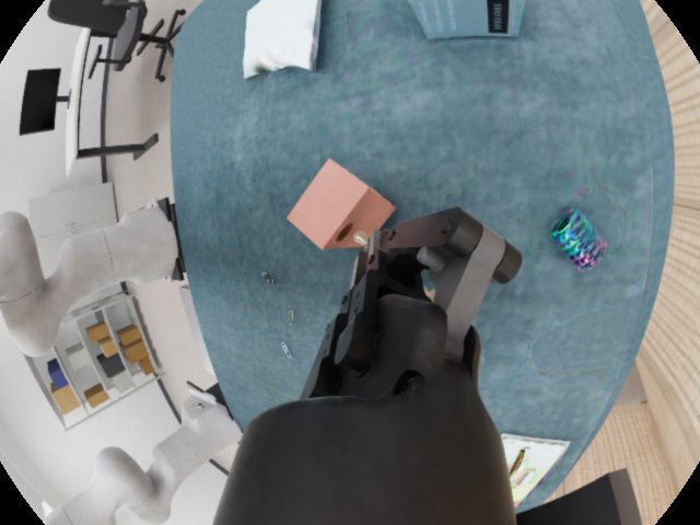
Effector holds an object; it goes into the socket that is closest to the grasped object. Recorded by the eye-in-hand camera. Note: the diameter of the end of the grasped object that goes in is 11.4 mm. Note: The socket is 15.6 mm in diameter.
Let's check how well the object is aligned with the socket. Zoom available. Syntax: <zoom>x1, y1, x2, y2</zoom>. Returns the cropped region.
<zoom>320, 170, 430, 280</zoom>
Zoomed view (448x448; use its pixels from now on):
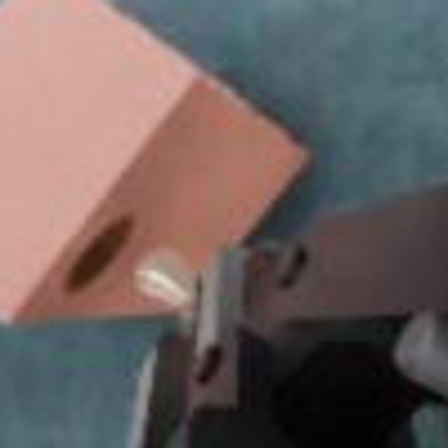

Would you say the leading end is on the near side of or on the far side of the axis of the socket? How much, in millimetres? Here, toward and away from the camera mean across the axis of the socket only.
Can't tell exactly from this view: somewhere between 9 mm to the near side and 2 mm to the far side. I'd look again from closer, or from another side.

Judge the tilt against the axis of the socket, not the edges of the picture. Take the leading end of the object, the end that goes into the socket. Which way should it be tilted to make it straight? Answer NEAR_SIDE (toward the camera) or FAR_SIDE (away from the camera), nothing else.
NEAR_SIDE

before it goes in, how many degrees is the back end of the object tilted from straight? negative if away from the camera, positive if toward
+6.9°

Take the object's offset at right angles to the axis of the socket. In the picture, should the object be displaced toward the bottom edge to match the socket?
Yes

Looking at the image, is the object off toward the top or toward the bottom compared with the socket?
It's off toward the top of the image.
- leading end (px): (146, 261)
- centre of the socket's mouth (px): (99, 255)
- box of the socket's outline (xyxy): [66, 218, 131, 291]
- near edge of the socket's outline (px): (88, 246)
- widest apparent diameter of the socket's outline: 95 px
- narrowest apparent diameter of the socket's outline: 27 px
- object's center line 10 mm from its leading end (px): (192, 298)
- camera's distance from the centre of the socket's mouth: 18.6 cm
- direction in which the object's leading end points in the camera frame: [-0.72, -0.62, 0.32]
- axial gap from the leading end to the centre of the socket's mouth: 7 mm
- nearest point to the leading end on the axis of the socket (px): (131, 282)
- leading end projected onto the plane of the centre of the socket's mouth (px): (113, 234)
